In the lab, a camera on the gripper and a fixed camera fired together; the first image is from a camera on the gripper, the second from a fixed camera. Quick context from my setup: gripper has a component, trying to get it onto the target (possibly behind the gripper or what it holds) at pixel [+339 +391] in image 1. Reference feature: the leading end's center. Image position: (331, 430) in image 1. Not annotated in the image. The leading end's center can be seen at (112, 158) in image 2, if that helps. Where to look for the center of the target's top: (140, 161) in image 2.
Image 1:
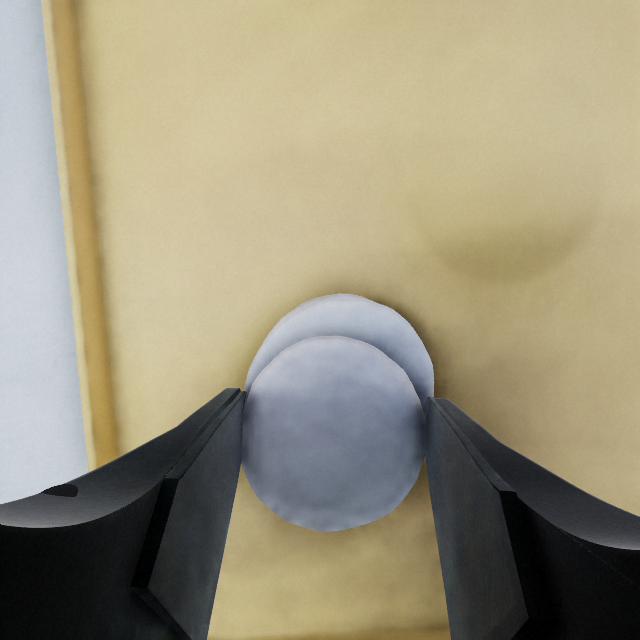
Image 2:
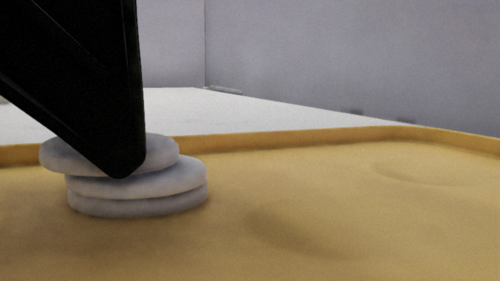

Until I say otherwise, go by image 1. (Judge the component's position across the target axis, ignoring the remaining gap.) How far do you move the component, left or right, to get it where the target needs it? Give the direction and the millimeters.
2.3 mm right

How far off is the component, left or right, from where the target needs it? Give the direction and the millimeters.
2.3 mm left

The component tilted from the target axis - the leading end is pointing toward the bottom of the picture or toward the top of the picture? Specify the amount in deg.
down, 1 degree

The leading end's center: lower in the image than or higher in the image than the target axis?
lower

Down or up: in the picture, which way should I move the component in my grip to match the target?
up

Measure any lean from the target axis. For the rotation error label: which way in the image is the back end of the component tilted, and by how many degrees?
Right, 2°

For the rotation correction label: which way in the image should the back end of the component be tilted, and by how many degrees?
Left, 2°
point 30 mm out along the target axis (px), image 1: (342, 415)
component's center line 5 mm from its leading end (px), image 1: (332, 434)
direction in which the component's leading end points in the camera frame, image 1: [-0.01, -0.03, 1.00]
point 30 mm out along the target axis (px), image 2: (138, 89)
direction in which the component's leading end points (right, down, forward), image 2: [-0.05, 0.98, 0.19]
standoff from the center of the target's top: 1.4 mm
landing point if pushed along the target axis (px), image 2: (112, 162)
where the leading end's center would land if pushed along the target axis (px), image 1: (331, 429)
